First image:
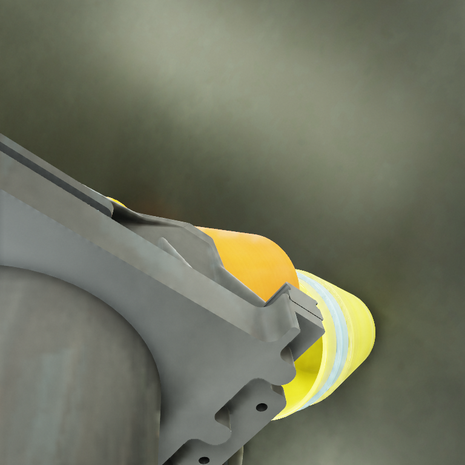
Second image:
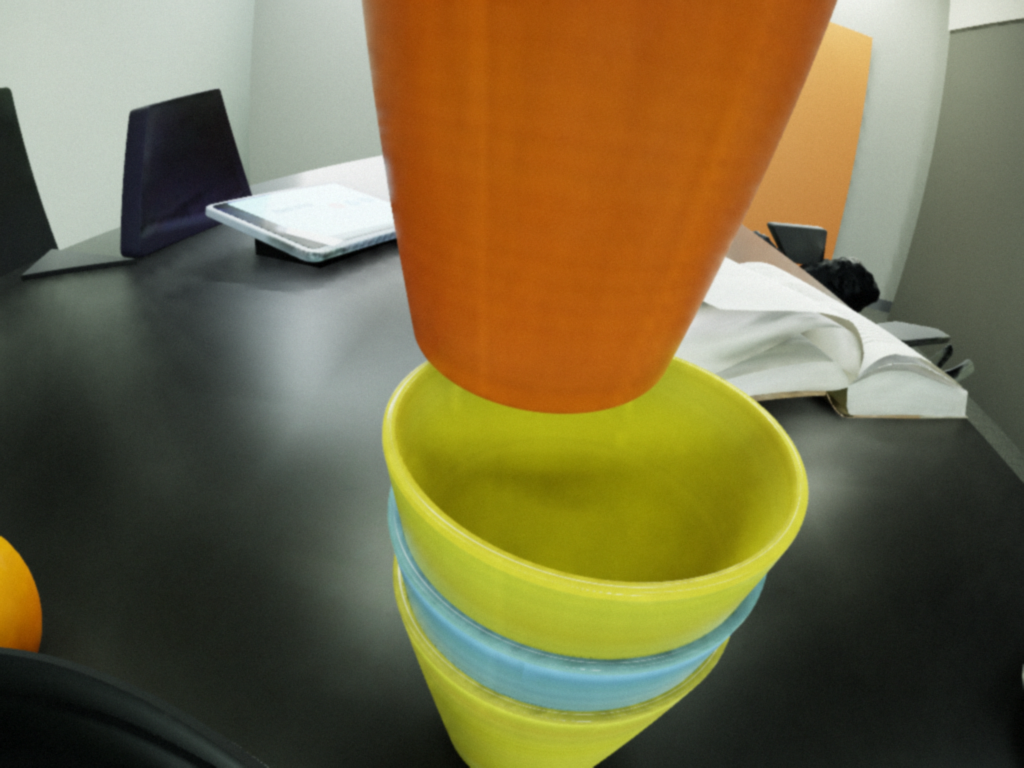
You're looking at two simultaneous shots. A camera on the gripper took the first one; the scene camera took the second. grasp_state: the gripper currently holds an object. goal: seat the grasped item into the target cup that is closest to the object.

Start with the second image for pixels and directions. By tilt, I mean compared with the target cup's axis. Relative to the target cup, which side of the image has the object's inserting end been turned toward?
Left
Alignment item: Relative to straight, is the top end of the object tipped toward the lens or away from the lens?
The top end is tipped 11° toward the lens.
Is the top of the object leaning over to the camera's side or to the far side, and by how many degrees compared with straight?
To the camera's side, 11 degrees.
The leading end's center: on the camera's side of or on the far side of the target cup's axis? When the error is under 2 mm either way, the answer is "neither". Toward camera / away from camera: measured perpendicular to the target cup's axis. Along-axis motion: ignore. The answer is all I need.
far side
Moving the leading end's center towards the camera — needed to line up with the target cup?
yes
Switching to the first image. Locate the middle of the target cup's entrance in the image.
[255, 342]
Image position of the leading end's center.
[253, 287]
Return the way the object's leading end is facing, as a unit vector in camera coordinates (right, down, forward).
[0.58, -0.07, 0.81]
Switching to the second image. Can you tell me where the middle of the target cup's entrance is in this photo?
[605, 422]
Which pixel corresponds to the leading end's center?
[543, 330]
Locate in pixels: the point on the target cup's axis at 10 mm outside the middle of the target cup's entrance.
[615, 373]
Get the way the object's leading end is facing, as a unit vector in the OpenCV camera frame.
[-0.09, 0.77, 0.64]
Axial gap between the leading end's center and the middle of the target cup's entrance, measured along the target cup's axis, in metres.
0.0059 m
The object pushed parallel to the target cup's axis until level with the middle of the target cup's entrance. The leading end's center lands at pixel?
[539, 355]
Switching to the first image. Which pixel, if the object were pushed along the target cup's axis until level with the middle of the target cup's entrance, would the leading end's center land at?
[258, 288]
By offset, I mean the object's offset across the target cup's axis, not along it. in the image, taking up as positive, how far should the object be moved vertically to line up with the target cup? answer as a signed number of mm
-27.4 mm
